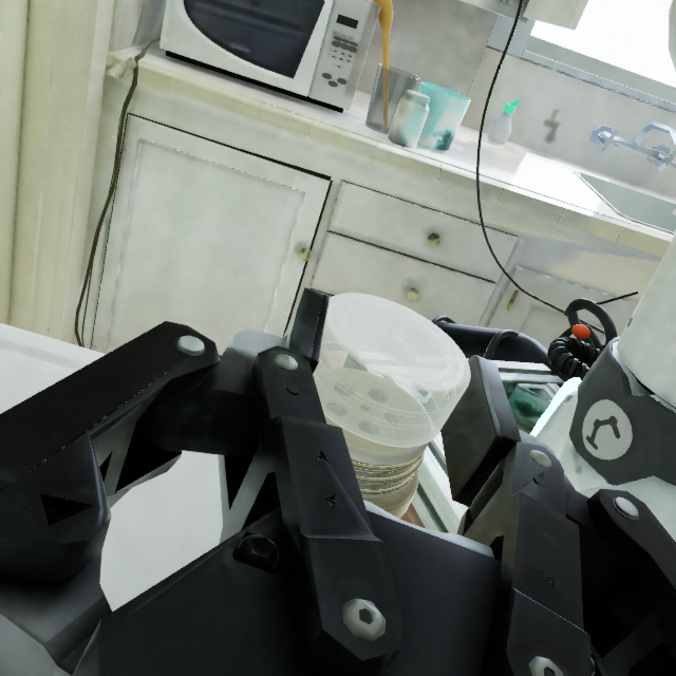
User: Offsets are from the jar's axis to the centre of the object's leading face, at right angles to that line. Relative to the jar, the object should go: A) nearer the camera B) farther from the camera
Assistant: A

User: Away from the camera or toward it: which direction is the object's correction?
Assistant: Toward the camera.

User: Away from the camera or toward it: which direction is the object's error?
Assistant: Away from the camera.

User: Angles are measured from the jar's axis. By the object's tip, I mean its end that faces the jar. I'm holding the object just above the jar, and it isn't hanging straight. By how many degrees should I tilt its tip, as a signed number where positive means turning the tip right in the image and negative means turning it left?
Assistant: 6°

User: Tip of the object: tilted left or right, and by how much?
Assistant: Left by 6°

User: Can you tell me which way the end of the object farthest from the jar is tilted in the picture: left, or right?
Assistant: Right
